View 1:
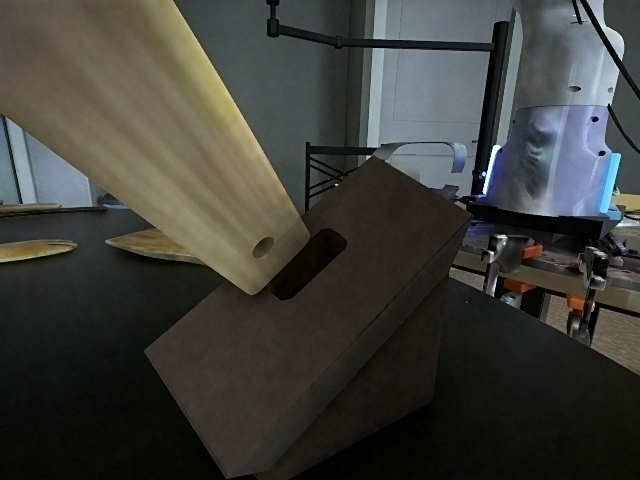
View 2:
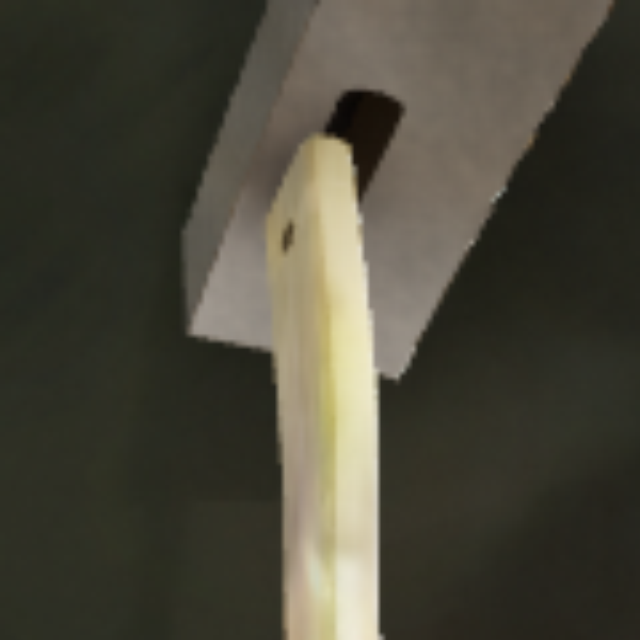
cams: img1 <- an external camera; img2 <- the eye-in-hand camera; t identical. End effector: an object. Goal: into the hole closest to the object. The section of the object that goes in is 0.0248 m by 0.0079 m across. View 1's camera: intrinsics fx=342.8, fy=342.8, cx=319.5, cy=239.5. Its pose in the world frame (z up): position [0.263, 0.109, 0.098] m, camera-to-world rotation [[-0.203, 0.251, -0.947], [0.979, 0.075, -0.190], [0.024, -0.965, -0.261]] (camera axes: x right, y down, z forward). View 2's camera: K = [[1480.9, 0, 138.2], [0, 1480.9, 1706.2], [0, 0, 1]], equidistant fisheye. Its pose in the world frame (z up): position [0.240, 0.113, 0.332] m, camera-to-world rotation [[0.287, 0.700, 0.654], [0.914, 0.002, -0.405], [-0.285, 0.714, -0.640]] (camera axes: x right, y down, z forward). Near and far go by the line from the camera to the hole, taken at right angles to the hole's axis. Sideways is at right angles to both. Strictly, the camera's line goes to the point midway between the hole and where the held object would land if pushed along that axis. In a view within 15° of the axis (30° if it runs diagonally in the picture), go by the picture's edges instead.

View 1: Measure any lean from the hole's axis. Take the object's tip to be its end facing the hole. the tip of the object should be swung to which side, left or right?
left
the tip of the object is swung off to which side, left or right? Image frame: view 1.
right
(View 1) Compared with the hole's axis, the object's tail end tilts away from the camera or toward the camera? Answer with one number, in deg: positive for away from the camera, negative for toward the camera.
-5
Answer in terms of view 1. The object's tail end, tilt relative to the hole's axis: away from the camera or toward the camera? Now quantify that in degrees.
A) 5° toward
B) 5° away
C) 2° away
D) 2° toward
A
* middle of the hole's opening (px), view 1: (307, 262)
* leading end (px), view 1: (278, 261)
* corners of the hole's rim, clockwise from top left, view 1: (261, 283), (327, 224), (351, 242), (284, 306)
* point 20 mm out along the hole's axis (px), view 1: (294, 224)
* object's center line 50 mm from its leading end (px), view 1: (173, 154)
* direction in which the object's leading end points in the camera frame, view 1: [0.22, 0.39, 0.89]
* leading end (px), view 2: (307, 178)
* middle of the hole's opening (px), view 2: (349, 152)
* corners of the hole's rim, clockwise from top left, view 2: (345, 83), (409, 100), (353, 217), (293, 203)
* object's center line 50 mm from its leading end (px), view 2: (316, 377)
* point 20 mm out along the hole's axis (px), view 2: (360, 209)
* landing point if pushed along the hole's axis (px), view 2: (306, 171)
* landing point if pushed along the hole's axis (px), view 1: (280, 265)
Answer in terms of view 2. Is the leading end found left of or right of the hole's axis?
left
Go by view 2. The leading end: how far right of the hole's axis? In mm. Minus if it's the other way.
-7.2
